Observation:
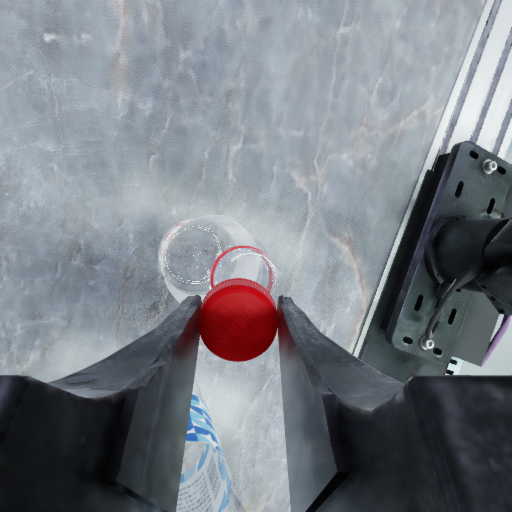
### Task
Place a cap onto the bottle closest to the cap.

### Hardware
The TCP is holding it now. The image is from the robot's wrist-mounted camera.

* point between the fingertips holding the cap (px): (238, 294)
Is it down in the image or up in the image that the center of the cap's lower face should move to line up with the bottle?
up
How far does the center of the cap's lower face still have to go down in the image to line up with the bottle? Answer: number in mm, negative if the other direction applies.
-10.9
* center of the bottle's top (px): (250, 281)
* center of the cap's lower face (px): (238, 315)
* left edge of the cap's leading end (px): (199, 315)
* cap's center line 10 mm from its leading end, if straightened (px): (245, 321)
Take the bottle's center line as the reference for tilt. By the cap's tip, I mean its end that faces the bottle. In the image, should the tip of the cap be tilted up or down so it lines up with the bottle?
down
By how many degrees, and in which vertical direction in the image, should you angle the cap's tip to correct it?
4° down
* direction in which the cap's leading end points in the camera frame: [-0.04, -0.15, 0.99]
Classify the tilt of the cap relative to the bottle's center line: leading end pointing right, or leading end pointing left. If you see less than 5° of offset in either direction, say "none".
right
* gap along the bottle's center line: 11.2 mm
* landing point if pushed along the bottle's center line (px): (231, 309)
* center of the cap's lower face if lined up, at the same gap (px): (258, 285)
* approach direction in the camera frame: [-0.28, -0.07, 0.96]
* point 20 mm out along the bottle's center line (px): (265, 289)
